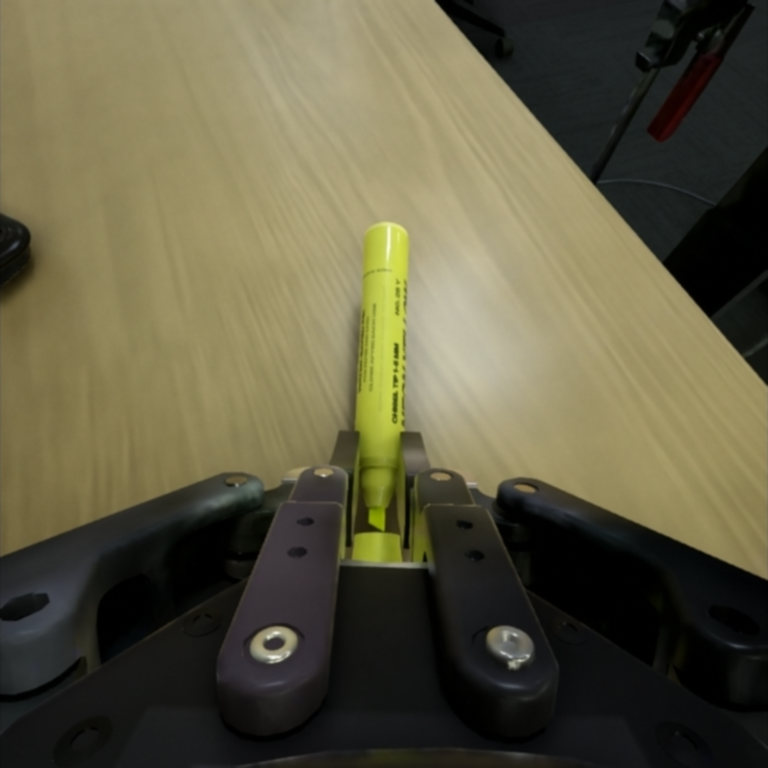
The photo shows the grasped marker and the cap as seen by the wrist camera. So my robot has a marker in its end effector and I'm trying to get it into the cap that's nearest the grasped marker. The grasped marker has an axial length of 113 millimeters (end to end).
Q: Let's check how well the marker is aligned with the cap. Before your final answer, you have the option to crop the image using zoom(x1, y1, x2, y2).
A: zoom(320, 430, 470, 580)
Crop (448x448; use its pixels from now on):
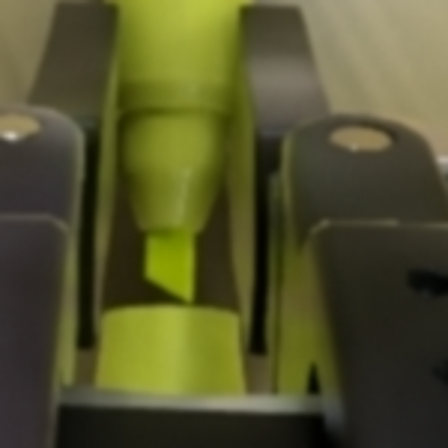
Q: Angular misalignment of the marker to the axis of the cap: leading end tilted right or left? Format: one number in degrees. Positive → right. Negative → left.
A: -1
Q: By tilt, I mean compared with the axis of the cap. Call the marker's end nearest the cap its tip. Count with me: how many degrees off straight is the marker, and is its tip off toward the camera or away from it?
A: 7 degrees, away from the camera.
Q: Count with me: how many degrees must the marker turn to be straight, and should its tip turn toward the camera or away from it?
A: 7 degrees, toward the camera.
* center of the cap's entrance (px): (170, 316)
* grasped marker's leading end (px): (177, 302)
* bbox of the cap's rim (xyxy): [110, 307, 230, 325]
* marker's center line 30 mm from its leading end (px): (186, 25)
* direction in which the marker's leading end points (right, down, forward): [-0.03, 0.94, -0.33]
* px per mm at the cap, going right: 9.2
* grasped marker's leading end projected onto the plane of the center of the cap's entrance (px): (176, 310)
